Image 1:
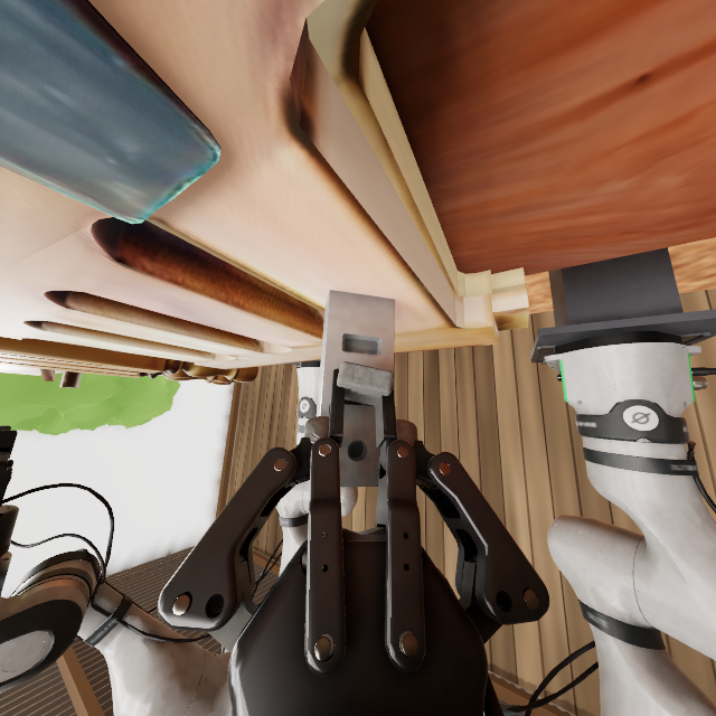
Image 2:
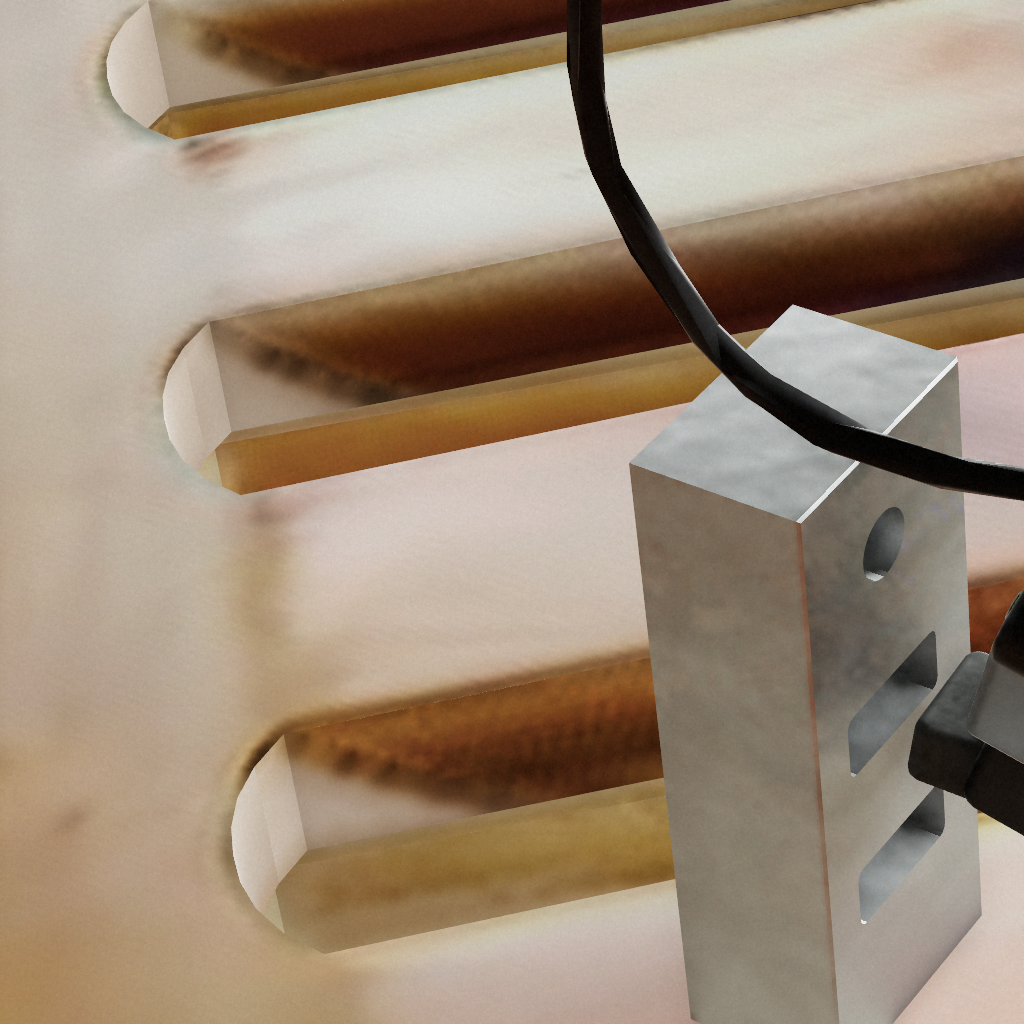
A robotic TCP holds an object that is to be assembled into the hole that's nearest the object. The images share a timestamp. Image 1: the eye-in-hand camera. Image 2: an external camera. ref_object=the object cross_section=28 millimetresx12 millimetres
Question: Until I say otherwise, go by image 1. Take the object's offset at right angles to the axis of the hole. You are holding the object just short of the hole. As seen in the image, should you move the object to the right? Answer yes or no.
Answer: Yes
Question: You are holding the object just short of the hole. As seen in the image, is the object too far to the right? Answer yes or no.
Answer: No
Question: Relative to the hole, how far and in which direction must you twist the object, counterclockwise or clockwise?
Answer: Twist it 10° counterclockwise.
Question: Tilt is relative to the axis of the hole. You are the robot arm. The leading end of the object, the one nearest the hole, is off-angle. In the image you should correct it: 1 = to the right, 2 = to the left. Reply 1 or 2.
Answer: 2
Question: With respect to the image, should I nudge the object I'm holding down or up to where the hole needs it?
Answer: down
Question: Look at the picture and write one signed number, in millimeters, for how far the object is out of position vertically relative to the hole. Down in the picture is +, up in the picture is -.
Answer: -1 mm
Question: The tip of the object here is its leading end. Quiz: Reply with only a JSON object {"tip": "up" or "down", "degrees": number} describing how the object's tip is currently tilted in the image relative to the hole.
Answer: {"tip": "down", "degrees": 8}
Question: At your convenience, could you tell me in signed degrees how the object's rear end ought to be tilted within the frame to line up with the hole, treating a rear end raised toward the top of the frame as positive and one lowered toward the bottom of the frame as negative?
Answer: -8°
